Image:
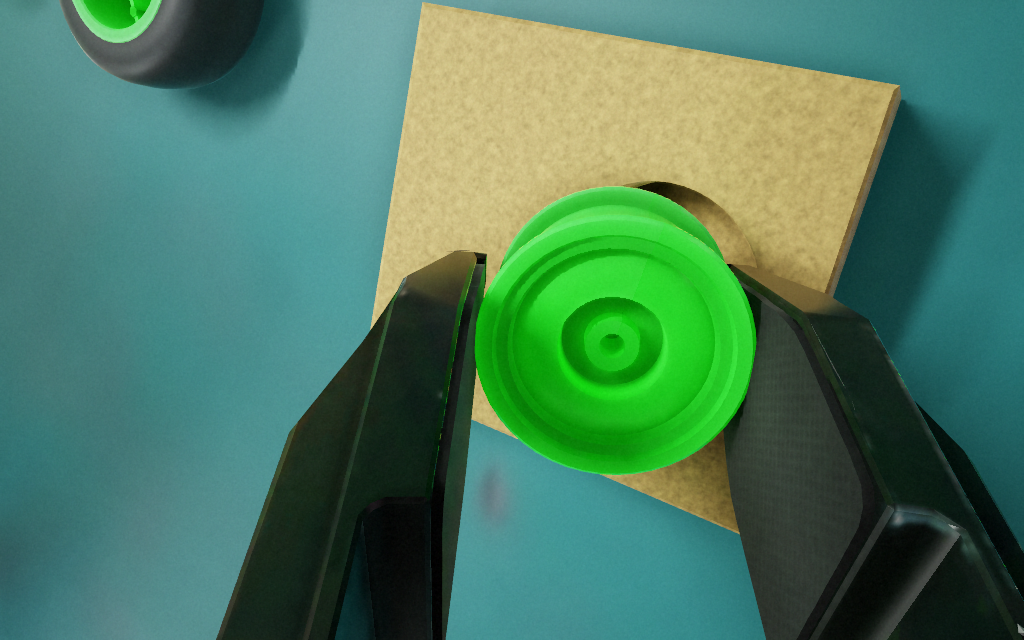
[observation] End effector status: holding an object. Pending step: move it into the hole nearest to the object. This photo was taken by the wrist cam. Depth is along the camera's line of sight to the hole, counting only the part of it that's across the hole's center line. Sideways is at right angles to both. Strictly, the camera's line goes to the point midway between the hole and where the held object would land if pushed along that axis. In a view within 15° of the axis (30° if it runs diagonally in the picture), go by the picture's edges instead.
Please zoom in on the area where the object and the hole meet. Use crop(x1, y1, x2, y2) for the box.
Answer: crop(460, 0, 850, 390)
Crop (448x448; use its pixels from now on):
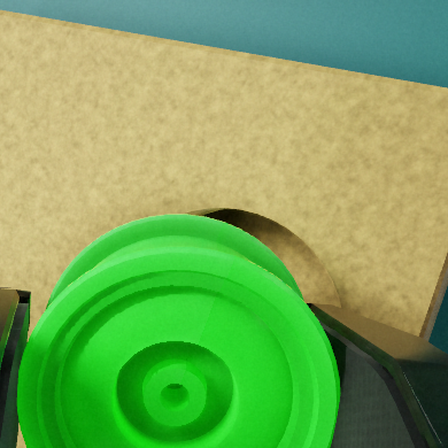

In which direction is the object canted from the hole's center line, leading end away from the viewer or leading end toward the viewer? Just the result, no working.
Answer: Away

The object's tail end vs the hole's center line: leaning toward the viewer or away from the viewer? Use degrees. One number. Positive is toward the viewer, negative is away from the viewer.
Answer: 15

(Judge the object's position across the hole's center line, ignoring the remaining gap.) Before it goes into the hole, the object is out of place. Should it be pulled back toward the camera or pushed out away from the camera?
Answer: Pulled back

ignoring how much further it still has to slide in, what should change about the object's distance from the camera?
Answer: make it closer

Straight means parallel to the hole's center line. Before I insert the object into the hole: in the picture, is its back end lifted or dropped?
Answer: Dropped

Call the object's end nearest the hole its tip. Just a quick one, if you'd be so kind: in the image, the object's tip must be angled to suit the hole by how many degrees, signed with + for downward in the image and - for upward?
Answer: +17°

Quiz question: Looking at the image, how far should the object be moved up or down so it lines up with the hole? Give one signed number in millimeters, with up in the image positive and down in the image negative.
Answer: -0.8 mm

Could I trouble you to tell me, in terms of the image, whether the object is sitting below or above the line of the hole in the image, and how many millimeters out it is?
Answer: Above, 0.8 mm
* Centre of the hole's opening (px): [215, 334]
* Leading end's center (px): [173, 346]
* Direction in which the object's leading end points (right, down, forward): [0.12, -0.33, 0.94]
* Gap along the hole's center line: 12.8 mm
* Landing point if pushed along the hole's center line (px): [205, 333]
